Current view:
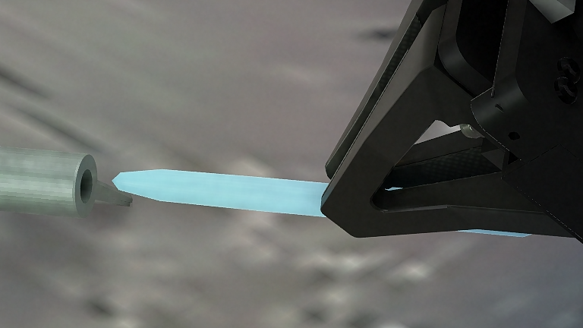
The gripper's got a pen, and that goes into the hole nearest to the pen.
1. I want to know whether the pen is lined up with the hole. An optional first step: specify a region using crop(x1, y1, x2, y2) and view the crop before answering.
crop(40, 100, 230, 290)
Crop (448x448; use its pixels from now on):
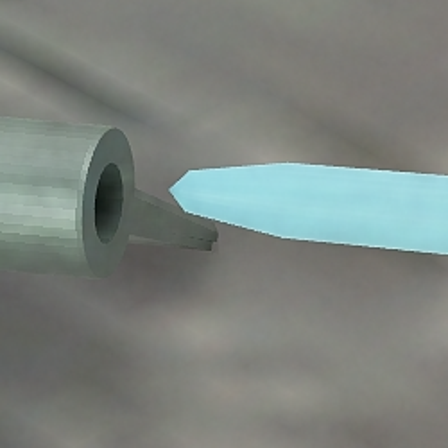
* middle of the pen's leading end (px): (168, 189)
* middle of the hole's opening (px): (108, 203)
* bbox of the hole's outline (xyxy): [94, 163, 122, 243]
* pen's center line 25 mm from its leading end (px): (395, 210)
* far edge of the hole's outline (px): (122, 204)
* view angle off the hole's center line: 70°
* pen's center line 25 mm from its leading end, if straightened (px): (390, 209)
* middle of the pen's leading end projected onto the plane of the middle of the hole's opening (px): (122, 185)
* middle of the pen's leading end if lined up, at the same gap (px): (155, 207)
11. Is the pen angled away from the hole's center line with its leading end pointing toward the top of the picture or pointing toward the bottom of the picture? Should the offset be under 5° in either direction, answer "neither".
neither
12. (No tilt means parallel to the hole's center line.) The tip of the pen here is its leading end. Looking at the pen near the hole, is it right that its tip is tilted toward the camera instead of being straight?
Yes
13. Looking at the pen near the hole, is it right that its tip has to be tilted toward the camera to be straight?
No
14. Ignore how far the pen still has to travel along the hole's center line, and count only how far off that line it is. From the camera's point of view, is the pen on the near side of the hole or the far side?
The far side.
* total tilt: 5°
